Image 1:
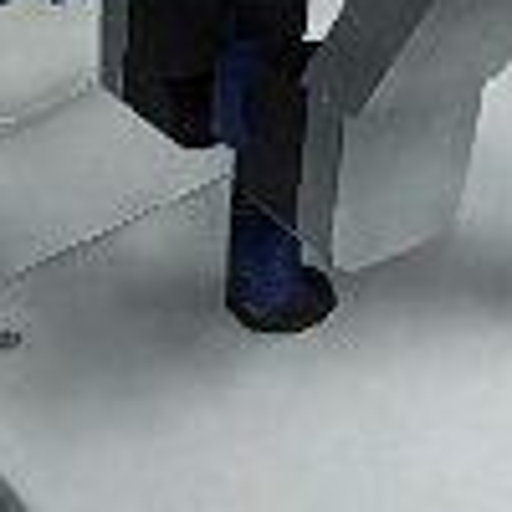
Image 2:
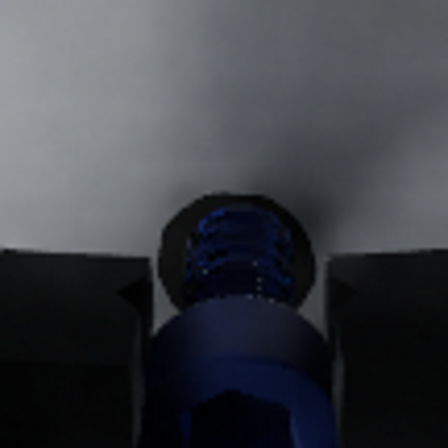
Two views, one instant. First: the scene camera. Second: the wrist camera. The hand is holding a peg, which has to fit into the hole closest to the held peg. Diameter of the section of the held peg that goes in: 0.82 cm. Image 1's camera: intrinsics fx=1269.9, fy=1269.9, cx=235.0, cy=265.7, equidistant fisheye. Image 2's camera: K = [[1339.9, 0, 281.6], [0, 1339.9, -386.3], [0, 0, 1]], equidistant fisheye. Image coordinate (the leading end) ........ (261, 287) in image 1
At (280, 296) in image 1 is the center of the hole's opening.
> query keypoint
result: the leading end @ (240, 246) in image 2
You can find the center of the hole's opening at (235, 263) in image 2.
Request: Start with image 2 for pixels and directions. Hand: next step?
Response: Swing the peg's tail end 7° toward the viewer, pivoting on its leading end. Move the peg 2 mm away from the viewer. Then push it straight in.
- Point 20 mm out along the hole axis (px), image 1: (277, 153)
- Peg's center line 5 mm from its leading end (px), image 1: (264, 251)
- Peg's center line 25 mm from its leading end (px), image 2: (238, 410)
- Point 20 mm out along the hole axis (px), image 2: (230, 358)
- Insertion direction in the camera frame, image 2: [-0.02, 0.14, 0.99]
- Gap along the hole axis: 2 mm
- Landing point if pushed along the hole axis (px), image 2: (240, 237)
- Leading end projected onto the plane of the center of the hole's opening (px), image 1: (262, 302)
